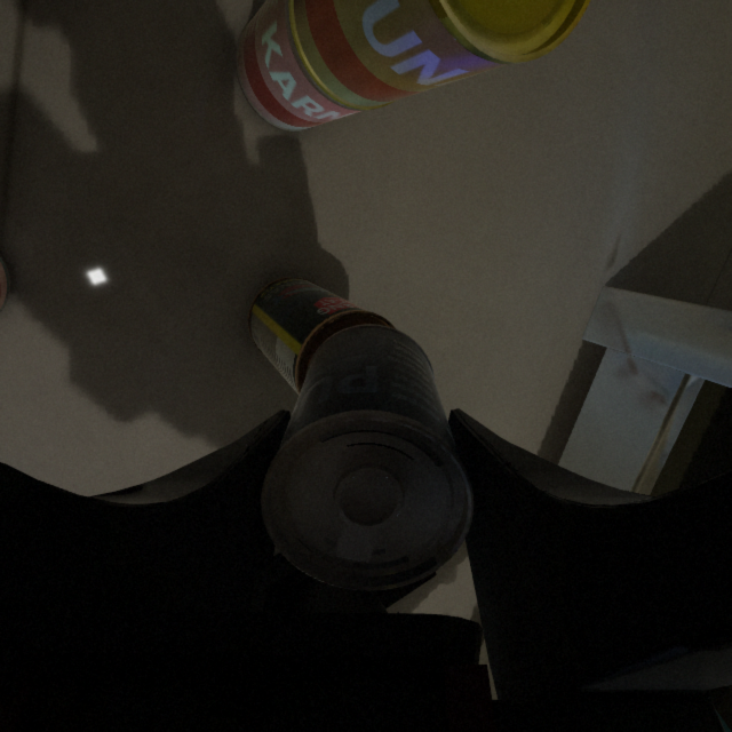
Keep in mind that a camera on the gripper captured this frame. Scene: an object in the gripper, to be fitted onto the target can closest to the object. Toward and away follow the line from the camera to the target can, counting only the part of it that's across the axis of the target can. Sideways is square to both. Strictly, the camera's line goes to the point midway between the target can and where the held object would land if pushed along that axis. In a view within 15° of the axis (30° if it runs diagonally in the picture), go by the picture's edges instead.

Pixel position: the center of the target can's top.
(354,369)
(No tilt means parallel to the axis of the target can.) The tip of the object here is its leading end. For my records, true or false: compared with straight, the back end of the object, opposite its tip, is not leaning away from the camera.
True
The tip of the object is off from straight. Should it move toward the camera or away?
toward
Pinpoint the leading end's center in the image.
(369,386)
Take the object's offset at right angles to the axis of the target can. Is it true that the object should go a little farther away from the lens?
No
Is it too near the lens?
No
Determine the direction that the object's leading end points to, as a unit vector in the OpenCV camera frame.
[0.02, -0.35, 0.94]
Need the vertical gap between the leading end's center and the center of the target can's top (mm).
14 mm
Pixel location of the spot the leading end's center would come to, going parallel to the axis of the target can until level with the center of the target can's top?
(355,374)
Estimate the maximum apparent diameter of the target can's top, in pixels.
119 px
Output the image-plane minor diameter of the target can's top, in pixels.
100 px
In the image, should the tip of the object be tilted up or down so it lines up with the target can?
down
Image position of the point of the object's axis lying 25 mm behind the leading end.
(369,413)
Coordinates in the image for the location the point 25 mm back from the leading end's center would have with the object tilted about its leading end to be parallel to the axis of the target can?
(400,410)
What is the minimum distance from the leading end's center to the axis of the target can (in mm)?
2 mm
